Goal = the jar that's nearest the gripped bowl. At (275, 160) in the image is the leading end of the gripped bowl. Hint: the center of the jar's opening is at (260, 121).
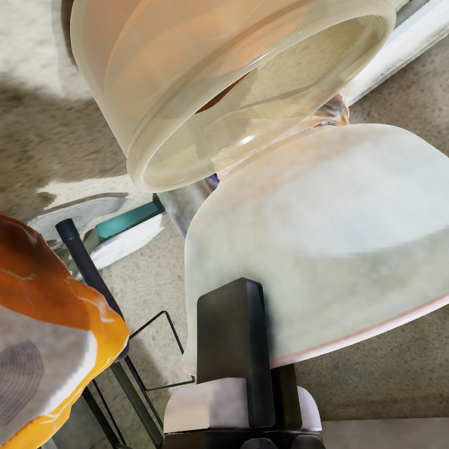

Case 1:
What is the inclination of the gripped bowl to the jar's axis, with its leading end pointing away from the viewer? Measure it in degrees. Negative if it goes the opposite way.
+6
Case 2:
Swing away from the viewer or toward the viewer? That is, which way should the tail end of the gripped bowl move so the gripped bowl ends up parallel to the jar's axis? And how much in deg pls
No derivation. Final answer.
Away, 6 degrees
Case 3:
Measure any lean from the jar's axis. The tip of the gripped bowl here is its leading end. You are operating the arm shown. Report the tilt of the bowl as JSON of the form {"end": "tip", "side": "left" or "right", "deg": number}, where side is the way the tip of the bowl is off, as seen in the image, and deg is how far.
{"end": "tip", "side": "right", "deg": 5}
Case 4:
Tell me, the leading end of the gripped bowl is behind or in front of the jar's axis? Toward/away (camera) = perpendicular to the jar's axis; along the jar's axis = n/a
Behind
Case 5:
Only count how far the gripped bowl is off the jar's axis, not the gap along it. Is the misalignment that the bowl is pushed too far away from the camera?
Yes
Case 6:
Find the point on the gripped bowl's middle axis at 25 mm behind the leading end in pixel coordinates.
(299, 209)
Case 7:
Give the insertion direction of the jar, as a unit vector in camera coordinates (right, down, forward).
[-0.51, -0.86, 0.04]
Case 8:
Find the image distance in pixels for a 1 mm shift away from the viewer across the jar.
0.6
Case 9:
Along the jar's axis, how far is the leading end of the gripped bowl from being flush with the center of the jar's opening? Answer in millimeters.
11 mm
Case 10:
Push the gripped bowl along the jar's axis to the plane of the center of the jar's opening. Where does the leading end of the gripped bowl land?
(263, 139)
